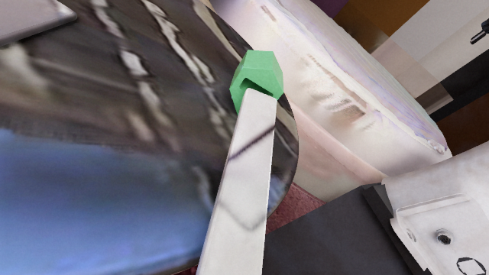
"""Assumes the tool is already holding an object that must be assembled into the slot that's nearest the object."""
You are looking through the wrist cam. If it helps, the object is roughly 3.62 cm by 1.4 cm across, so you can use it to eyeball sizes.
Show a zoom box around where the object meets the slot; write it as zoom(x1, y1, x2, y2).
zoom(180, 30, 340, 190)
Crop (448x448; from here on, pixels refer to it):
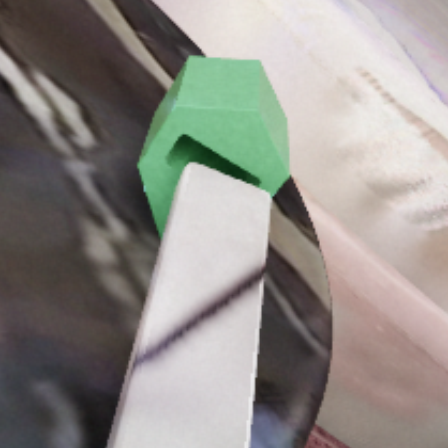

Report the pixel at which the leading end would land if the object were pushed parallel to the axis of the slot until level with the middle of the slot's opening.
[225, 181]

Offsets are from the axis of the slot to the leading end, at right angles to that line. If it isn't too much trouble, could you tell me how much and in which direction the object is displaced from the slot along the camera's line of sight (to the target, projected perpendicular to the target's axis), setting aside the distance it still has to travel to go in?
4.0 mm away from the camera

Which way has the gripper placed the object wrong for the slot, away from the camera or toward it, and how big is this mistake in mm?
Away from the camera, 4.0 mm.

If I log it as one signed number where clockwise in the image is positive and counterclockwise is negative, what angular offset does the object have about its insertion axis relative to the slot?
-10°

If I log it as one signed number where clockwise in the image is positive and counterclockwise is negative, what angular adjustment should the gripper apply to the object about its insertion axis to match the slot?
10°

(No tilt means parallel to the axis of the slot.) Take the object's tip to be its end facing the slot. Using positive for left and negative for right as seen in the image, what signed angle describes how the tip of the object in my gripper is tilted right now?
-2°

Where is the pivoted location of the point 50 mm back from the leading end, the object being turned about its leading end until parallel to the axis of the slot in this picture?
[215, 264]

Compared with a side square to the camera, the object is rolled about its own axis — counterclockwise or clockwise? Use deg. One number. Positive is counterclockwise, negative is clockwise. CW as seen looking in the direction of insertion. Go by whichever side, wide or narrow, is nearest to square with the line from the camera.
-15

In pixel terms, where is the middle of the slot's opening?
[212, 171]

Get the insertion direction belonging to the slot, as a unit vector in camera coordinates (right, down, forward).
[0.11, -0.66, 0.74]

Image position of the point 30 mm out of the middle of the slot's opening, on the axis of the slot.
[206, 212]

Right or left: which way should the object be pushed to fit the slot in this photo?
It should be pushed to the left.

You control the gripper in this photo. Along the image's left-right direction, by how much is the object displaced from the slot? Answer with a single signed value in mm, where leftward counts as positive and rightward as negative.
-5.4 mm

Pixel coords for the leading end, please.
[224, 187]

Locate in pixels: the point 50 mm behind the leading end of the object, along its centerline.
[209, 275]

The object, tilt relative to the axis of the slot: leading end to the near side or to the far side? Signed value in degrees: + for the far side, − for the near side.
-6

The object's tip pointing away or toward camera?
toward
